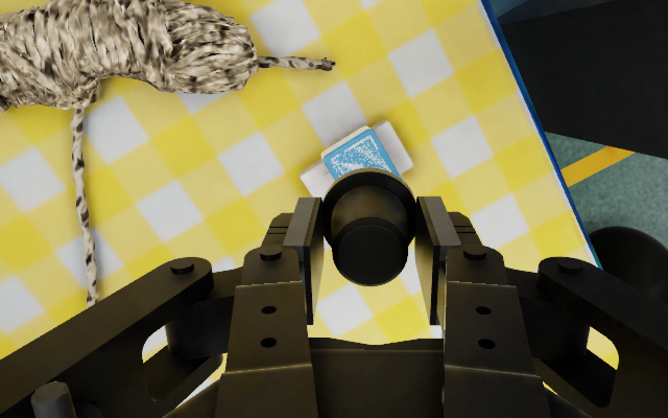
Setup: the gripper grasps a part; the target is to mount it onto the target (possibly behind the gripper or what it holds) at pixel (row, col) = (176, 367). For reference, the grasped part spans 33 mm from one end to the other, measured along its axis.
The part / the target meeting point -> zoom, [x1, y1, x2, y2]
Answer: [220, 30, 510, 320]
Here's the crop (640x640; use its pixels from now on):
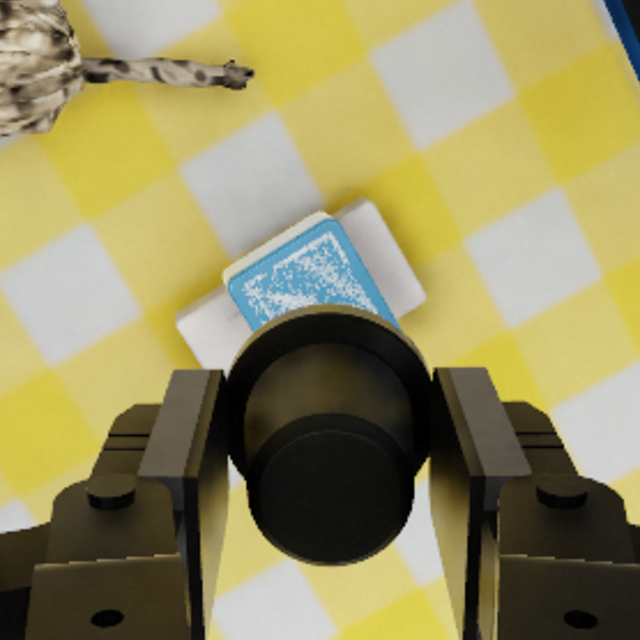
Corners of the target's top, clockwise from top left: (221, 283), (335, 212), (422, 363), (313, 430)
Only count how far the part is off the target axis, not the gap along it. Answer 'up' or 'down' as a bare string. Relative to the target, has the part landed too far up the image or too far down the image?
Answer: up
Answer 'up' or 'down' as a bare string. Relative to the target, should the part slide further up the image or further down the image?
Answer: down
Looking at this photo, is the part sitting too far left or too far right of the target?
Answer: It's sitting too far left.
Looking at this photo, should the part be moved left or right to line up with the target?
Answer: It should be moved right.
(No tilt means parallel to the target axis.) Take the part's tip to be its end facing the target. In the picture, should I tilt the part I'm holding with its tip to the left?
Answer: Yes
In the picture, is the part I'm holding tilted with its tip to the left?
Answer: No
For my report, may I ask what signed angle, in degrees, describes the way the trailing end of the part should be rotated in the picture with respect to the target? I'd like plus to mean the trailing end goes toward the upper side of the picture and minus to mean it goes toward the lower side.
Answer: +4°
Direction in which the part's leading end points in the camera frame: [0.05, -0.33, 0.94]
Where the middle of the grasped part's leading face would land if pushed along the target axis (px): (252, 284)
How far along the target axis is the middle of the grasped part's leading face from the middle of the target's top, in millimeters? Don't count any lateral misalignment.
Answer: Unclear from nearly end-on: about 82 to 111 mm. A look from the side would settle it.
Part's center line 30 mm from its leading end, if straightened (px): (369, 468)
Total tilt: 10°
